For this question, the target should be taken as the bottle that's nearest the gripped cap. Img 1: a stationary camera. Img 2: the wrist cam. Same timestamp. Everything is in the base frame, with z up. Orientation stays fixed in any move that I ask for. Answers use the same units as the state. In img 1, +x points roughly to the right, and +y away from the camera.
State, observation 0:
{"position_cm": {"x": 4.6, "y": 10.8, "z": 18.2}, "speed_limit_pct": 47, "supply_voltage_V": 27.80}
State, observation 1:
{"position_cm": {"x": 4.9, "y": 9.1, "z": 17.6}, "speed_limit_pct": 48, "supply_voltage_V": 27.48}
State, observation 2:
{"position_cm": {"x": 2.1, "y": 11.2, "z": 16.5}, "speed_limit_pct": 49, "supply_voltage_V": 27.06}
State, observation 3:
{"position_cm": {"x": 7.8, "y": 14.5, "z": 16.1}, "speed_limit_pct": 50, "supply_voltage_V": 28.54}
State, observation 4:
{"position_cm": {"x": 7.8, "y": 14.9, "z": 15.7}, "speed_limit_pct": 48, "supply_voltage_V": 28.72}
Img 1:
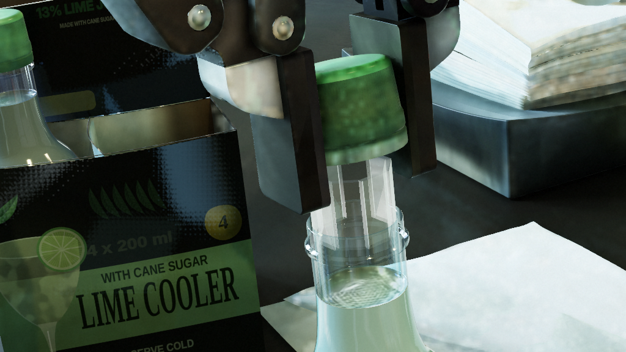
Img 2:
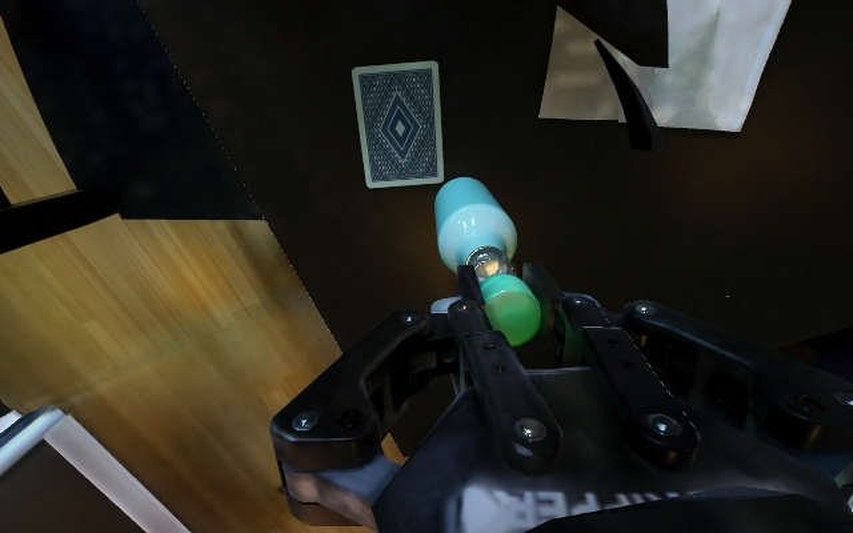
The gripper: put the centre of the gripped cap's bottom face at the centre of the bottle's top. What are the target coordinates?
{"x": 7.6, "y": 15.0, "z": 15.3}
